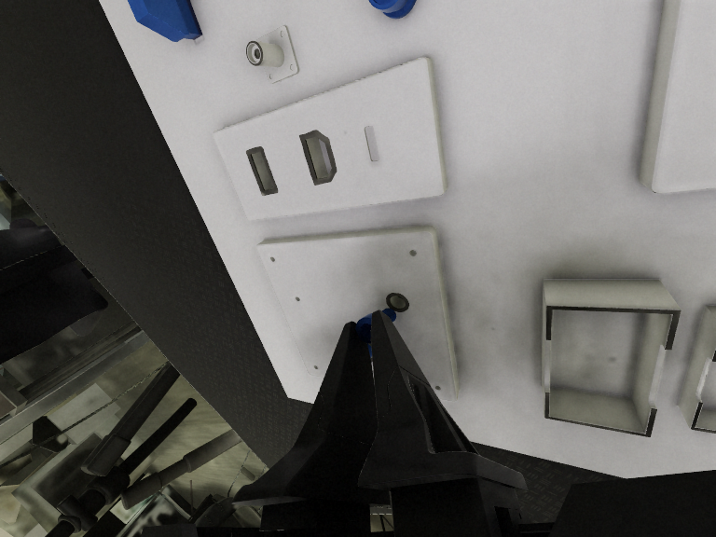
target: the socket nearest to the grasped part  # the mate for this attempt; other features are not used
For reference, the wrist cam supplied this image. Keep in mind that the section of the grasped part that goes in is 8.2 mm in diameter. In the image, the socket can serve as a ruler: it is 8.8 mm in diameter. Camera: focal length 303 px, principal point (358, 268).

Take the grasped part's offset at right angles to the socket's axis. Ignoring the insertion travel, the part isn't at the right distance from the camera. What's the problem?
It's too far from the camera.
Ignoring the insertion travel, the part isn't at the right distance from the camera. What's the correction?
Bring it closer to the camera.
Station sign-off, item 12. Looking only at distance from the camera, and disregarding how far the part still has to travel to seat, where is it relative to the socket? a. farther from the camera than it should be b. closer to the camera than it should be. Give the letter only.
a
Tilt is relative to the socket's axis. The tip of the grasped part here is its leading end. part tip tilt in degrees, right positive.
11
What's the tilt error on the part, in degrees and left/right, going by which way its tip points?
11° right
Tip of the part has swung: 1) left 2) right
2
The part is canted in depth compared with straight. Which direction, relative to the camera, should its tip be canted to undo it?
Toward the camera
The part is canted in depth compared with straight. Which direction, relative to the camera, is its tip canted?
Away from the camera
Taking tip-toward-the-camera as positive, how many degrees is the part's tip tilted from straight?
-18 degrees
